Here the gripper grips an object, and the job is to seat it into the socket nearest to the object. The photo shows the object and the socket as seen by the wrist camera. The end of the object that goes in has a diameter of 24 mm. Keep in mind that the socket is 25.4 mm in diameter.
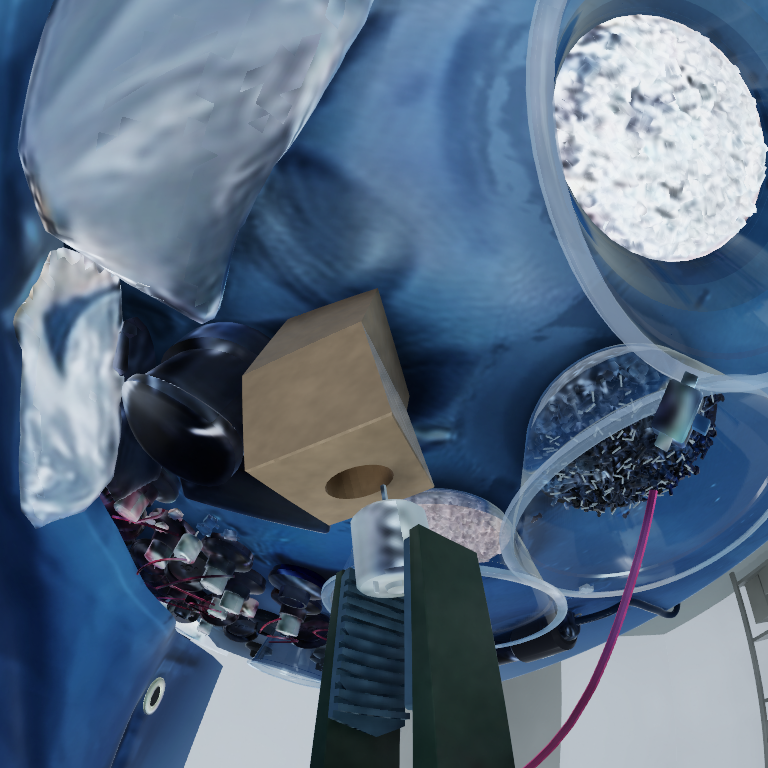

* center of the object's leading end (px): (383, 485)
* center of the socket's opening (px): (359, 483)
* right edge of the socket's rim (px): (393, 474)
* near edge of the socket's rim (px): (354, 467)
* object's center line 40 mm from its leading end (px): (400, 598)
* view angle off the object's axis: 55 degrees
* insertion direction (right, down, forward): [-0.25, -0.73, 0.64]
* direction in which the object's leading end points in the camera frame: [-0.13, -0.63, 0.77]
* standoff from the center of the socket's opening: 7 mm
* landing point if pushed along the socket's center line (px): (378, 469)
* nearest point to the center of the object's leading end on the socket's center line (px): (363, 499)
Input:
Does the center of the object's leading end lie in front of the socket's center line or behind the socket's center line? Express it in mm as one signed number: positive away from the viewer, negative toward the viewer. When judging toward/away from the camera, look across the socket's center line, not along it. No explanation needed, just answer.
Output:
-7
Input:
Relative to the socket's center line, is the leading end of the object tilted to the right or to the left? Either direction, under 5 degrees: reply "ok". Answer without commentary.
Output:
right
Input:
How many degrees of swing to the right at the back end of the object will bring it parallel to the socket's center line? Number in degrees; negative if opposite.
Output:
6
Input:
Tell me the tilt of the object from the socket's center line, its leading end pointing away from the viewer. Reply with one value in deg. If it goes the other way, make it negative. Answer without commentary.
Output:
10
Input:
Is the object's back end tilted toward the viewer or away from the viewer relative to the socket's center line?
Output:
toward
